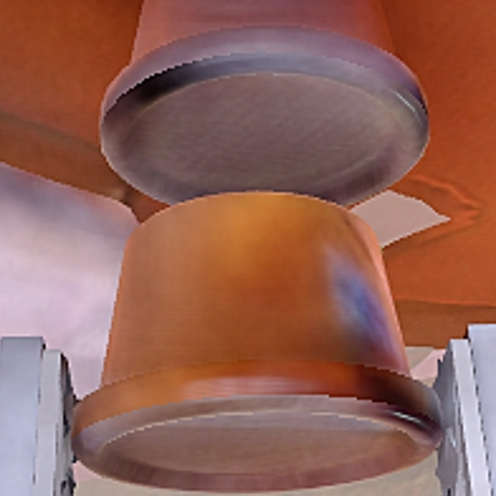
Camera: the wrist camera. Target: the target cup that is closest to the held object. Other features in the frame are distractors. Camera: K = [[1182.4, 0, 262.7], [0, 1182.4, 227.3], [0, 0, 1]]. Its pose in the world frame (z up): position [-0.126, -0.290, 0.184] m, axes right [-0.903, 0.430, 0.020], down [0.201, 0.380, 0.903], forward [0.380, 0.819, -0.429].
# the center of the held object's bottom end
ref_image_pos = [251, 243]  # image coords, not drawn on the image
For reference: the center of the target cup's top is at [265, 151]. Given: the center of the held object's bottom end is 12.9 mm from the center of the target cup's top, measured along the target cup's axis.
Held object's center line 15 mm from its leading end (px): [254, 363]
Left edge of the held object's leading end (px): [124, 247]
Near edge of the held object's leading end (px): [249, 187]
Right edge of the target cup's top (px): [430, 147]
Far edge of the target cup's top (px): [265, 222]
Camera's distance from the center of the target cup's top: 14.8 cm
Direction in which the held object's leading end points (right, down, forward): [-0.03, -0.91, 0.42]
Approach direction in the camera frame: [-0.02, -0.90, 0.43]
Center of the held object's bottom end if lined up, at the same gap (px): [267, 244]
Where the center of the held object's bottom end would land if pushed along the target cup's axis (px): [249, 149]
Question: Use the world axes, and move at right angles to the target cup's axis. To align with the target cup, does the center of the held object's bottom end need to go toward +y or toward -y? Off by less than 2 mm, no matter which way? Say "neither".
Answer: neither
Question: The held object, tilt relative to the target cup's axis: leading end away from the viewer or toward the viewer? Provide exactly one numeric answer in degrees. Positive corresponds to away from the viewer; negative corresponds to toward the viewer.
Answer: -1
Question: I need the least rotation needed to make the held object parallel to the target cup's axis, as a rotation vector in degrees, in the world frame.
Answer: [1, 0, 0]
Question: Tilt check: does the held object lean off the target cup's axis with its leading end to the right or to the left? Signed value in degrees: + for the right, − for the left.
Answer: -1
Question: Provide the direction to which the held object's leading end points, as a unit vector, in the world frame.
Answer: [0.01, -0.02, -1.00]
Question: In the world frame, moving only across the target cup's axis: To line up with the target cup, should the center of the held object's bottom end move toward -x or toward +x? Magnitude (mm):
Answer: 1.6 mm -x
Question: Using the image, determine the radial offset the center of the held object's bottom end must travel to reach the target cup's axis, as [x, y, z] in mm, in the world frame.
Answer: [-1.6, 1.3, 0.0]
